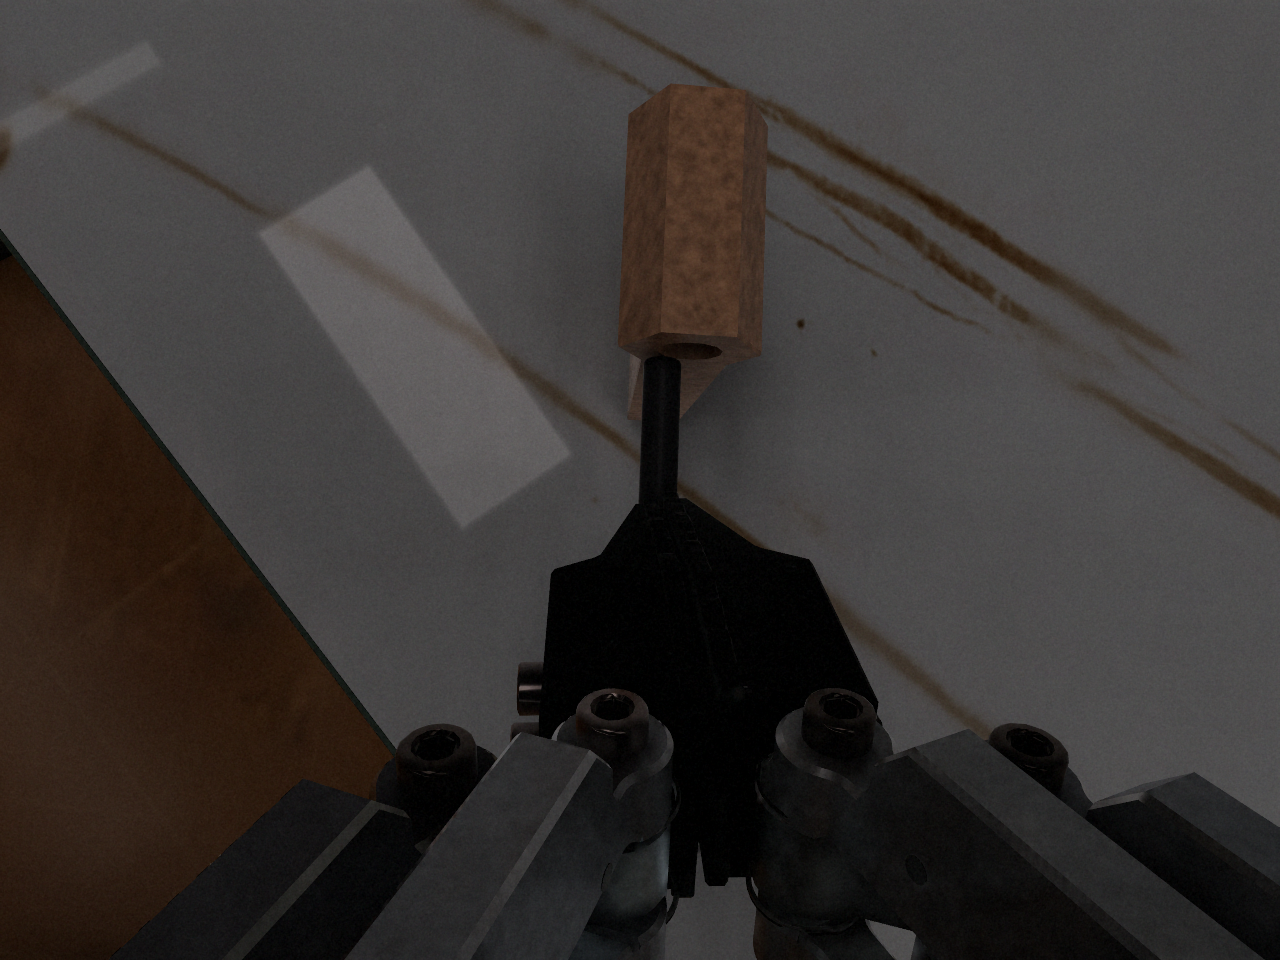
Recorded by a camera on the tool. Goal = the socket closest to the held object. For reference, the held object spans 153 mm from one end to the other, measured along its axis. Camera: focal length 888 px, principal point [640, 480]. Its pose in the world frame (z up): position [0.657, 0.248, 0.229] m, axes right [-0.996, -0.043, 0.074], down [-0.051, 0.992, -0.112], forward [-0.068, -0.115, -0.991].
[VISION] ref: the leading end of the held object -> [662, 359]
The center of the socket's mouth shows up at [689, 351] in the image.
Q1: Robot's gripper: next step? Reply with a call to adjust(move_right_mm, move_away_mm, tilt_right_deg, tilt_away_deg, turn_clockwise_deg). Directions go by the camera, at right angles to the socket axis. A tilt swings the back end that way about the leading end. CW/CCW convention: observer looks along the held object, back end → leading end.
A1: adjust(4.1, -3.0, 0, -1, 0)

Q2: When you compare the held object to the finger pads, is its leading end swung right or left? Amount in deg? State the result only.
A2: Right, 1.5°

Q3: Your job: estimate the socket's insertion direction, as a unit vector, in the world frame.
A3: [0.00, -1.00, 0.00]

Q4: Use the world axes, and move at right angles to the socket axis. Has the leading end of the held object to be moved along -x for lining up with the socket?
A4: Yes

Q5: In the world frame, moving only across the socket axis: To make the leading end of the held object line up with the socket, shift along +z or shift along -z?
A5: +z

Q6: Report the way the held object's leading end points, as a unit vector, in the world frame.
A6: [0.01, -1.00, 0.01]

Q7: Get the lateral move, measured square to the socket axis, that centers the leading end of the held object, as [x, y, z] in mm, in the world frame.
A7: [-3.7, 0.0, 3.4]

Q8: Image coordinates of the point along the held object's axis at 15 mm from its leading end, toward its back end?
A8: [659, 457]

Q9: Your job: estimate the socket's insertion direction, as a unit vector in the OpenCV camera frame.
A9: [0.04, -0.99, 0.11]

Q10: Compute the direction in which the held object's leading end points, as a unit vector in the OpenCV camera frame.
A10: [0.04, -0.99, 0.10]

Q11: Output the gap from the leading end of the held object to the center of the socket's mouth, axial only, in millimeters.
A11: 0.6 mm

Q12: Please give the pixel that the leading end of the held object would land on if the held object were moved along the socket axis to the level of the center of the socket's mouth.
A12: [662, 355]

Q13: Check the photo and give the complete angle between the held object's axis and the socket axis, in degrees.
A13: 0.7°
